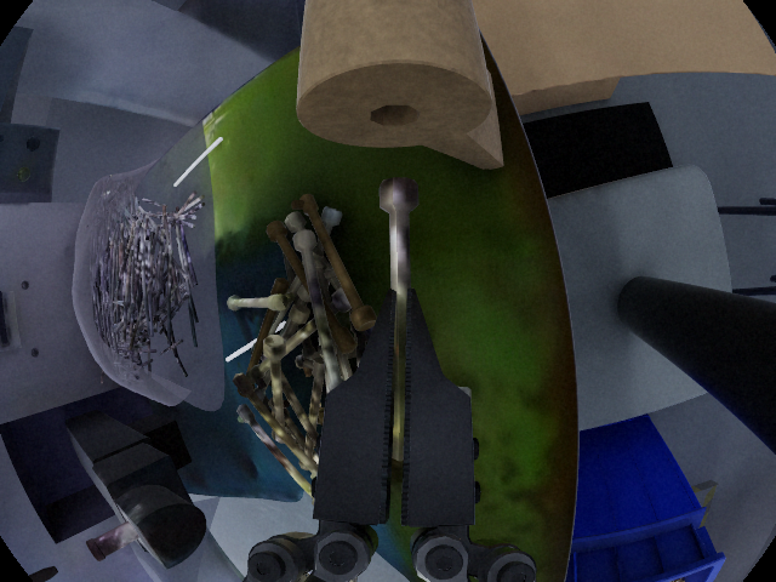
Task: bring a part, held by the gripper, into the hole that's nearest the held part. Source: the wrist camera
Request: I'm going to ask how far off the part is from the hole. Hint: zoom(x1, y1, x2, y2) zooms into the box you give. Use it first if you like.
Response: zoom(280, 80, 550, 350)
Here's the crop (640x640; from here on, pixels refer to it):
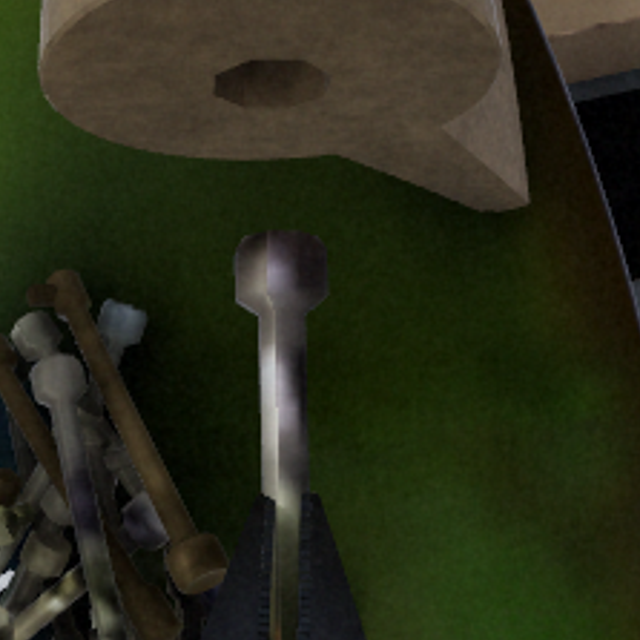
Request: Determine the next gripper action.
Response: It's lined up and straight, so push it straight in.
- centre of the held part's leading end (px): [279, 240]
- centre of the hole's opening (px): [271, 85]
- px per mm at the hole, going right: 8.2
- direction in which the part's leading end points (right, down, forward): [-0.02, -1.00, -0.09]
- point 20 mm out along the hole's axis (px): [279, 237]
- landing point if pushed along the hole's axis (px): [271, 86]
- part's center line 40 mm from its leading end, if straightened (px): [293, 581]
